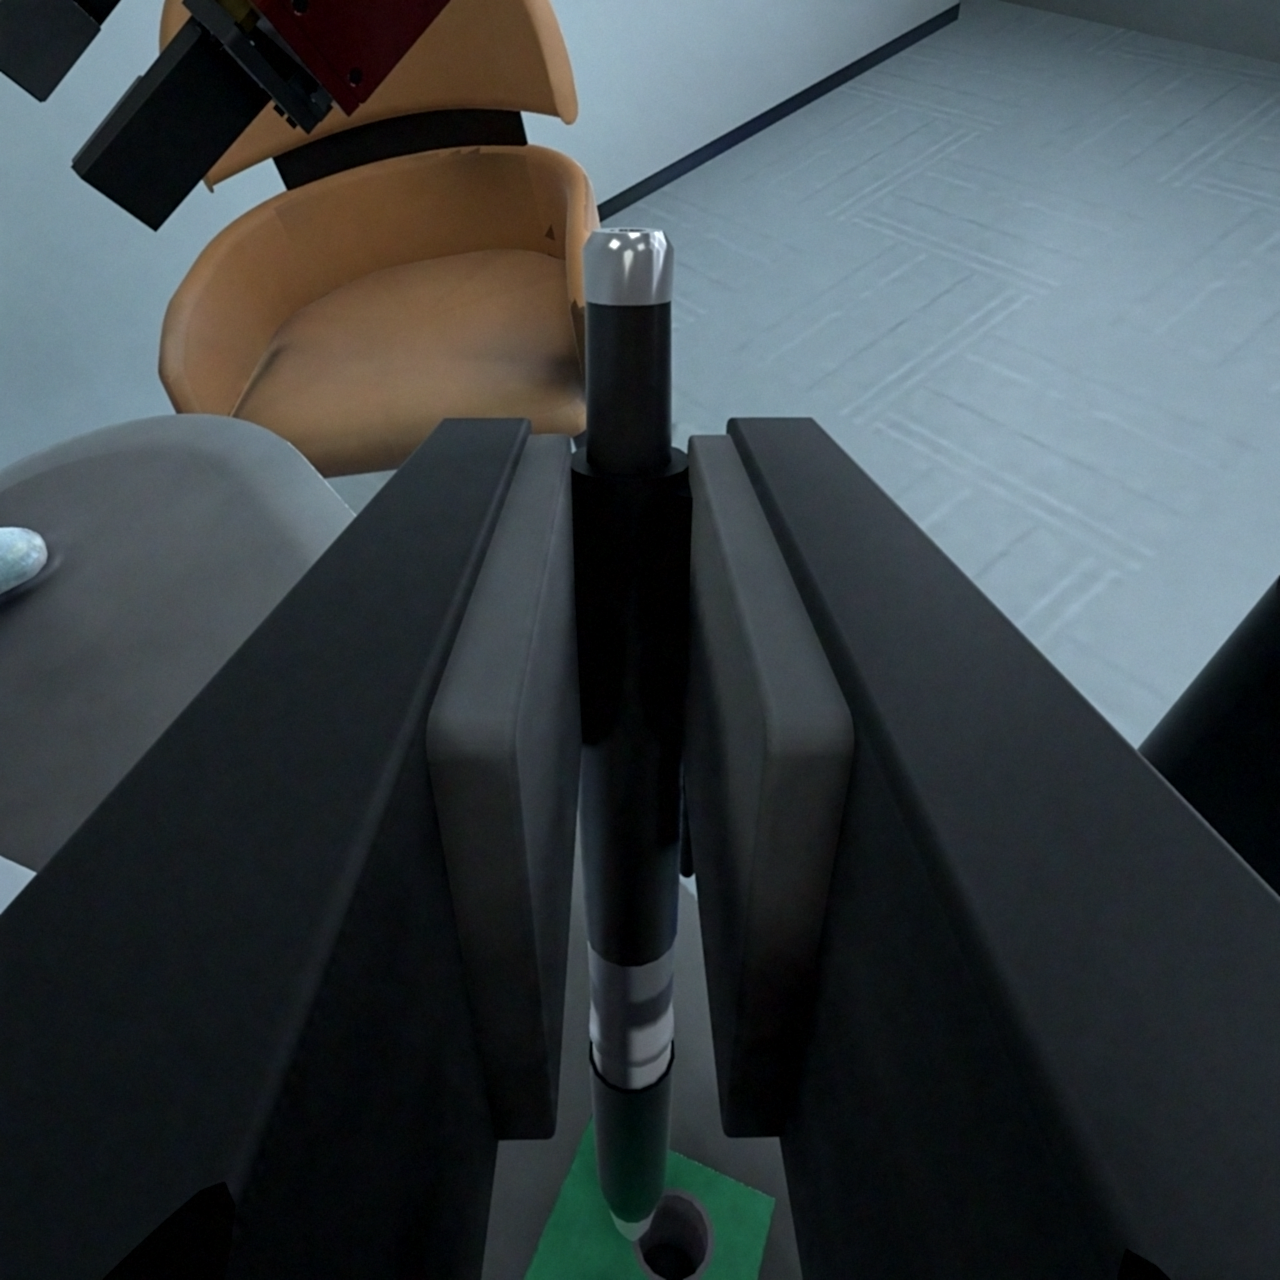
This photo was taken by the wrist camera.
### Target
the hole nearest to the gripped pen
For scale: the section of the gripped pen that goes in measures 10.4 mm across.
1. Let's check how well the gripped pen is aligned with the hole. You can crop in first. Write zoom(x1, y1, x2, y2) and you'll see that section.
zoom(510, 1030, 760, 1280)
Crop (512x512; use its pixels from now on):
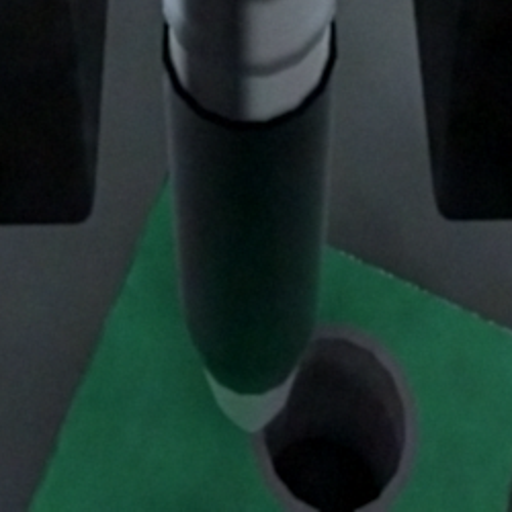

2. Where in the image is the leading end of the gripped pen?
(251, 413)

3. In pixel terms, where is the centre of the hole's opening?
(334, 422)

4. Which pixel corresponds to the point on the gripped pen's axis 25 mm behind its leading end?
(250, 257)

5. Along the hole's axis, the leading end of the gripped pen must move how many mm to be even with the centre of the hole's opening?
Hard to tell from nearly end-on: about 0 to 11 mm. A look from the side would settle it.

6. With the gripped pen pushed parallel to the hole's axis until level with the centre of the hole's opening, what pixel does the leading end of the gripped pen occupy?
(250, 428)

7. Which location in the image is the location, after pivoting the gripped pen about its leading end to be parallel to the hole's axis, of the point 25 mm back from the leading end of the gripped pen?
(257, 310)

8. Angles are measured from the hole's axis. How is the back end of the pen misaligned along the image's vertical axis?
Tilted up

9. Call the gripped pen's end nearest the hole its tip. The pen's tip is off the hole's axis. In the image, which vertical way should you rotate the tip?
Up

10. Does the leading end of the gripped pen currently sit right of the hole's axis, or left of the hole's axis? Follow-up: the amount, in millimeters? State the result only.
6.8 mm left

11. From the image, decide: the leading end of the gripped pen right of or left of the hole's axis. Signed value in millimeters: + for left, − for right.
6.8

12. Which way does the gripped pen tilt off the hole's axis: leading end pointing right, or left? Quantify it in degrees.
1° right

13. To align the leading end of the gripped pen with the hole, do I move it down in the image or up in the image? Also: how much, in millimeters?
0.4 mm up

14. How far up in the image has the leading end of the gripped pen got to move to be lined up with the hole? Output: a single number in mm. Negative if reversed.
0.4

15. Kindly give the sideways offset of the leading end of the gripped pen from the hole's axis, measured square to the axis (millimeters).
6.8
